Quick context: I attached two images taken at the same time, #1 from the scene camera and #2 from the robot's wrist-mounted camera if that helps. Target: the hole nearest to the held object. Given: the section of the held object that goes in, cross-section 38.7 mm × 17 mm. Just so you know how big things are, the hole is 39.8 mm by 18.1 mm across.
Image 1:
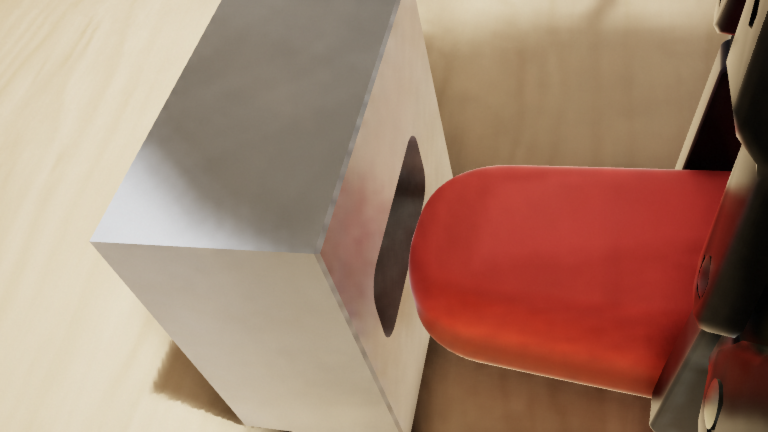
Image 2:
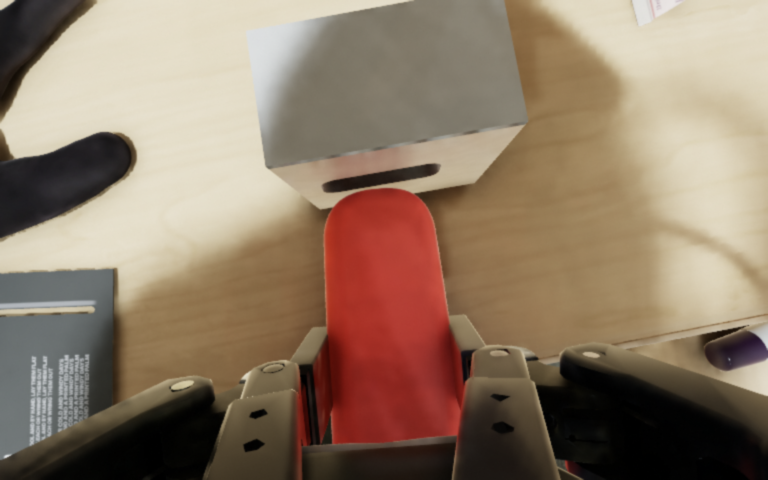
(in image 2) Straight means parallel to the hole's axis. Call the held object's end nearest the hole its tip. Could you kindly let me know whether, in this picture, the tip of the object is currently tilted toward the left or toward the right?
The tip is tilted toward the right.
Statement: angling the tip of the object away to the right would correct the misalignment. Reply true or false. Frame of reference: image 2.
false
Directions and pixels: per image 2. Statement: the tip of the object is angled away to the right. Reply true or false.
true
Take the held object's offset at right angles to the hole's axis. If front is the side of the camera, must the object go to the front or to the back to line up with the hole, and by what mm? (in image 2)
To the front, 2 mm.
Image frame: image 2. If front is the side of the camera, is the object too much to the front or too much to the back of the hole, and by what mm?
Too much to the back, 2 mm.
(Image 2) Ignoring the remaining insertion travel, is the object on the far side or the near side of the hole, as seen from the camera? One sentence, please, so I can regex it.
It is on the far side.
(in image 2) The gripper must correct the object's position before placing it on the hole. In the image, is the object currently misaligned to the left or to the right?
To the left
